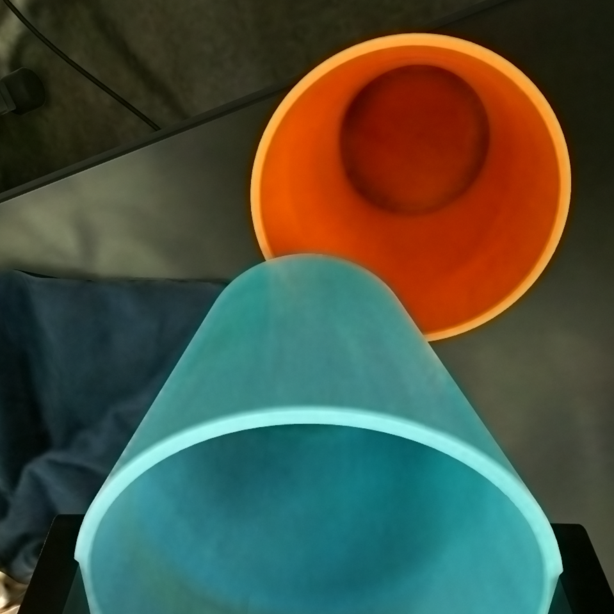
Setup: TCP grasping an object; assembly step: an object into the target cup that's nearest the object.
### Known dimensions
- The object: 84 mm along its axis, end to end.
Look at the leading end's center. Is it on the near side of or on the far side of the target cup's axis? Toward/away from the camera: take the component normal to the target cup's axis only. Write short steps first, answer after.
Leading end at (305, 347), target cup at (400, 205)
Gap along the axis ≈ 13.1 mm
Pushed straight in, it lands at (313, 326)
Its miss has a component of 139.5 px to the far side
Scale that way ≈ 3.48 px/mm
Offset = 139.5 / 3.48 = 40.1 mm
Answer: Far side
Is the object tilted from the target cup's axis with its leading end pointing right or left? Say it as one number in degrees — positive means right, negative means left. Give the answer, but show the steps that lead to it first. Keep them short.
Leading end at (305, 347)
50 mm back along its center line: (307, 468)
If it were straight, that would be at (263, 457)
The difference has a component of 45.1 px right
At about 4.85 px/mm, that's 45.1 / 4.85 = 9.3 mm
Its tail end leans asin(9.3 / 50) = 11° that way, so its leading end points left
Answer: -11
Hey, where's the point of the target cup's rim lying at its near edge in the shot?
(453, 48)
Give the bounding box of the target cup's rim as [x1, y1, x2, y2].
[259, 45, 561, 334]
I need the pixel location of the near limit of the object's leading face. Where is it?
(332, 253)
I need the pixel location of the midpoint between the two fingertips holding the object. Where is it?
(308, 512)
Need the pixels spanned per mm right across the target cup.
4.0
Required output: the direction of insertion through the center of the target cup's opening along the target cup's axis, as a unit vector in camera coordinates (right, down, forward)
[0.26, -0.47, 0.84]
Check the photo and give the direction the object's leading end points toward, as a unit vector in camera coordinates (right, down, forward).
[0.08, -0.52, 0.85]
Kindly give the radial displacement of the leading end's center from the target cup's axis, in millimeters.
42.0
